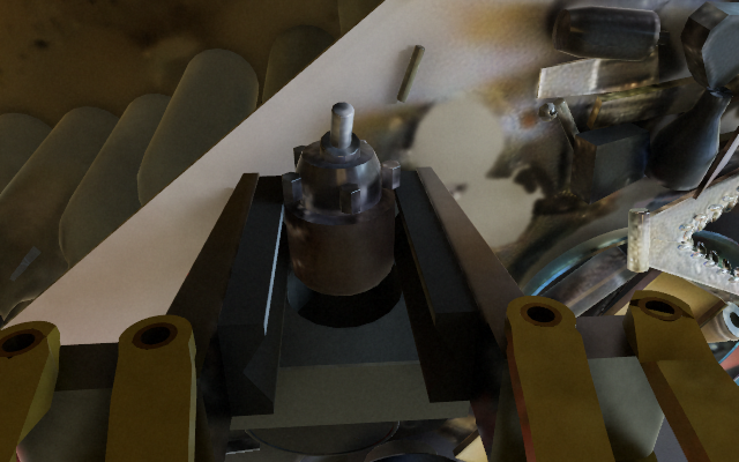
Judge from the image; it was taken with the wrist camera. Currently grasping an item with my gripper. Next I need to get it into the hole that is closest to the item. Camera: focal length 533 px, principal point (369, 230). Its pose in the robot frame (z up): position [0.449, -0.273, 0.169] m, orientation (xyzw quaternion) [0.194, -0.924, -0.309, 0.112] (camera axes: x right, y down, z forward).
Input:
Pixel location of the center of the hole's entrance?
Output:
(344, 283)

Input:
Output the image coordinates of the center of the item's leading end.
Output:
(342, 266)

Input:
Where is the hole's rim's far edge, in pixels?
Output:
(342, 245)

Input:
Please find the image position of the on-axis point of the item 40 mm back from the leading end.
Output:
(337, 134)

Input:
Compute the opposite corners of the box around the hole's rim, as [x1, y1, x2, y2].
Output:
[285, 245, 403, 328]

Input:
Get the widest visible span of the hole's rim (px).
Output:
118 px

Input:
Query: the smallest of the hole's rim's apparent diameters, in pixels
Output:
82 px

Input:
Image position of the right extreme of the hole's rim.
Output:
(403, 280)

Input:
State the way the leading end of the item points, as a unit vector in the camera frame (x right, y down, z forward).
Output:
[0.01, 0.83, 0.55]

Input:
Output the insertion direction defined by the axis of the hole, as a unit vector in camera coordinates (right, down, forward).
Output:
[0.01, 0.79, 0.62]

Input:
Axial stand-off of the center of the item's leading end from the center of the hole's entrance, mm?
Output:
6.8 mm

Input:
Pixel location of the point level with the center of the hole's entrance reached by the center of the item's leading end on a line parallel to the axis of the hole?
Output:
(343, 283)

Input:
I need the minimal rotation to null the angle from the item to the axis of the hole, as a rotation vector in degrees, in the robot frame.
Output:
[-4, -2, 0]

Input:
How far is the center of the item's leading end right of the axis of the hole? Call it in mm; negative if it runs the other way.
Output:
-0.3

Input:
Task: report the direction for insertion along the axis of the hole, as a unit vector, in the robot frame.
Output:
[-0.44, 0.90, 0.00]

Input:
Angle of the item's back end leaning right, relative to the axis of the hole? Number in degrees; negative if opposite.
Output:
0

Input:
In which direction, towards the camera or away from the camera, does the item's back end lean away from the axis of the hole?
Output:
Away

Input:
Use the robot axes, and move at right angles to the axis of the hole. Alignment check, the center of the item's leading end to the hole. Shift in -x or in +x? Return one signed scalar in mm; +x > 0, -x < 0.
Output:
-0.2
